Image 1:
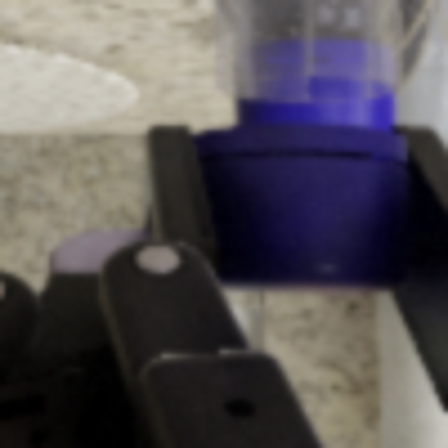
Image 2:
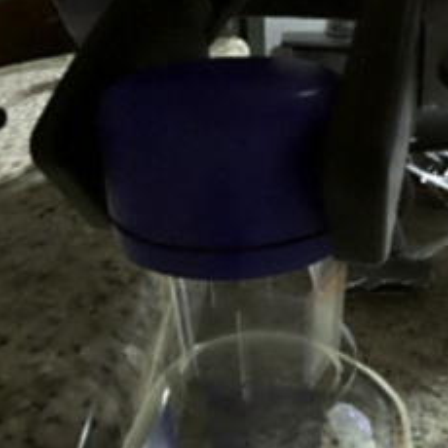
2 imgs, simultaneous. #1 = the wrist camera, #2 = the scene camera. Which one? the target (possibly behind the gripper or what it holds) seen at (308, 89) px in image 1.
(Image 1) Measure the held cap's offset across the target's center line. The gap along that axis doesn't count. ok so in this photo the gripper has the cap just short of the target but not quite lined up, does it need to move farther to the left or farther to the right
farther to the right

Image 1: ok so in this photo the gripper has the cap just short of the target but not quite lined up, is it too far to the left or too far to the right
too far to the left

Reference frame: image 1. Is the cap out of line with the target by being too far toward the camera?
No

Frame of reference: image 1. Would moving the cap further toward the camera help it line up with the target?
Yes

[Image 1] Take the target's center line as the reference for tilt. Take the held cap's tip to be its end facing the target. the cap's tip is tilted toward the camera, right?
no

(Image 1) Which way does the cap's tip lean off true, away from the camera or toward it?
Away

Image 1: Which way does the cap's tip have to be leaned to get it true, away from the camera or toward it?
Toward
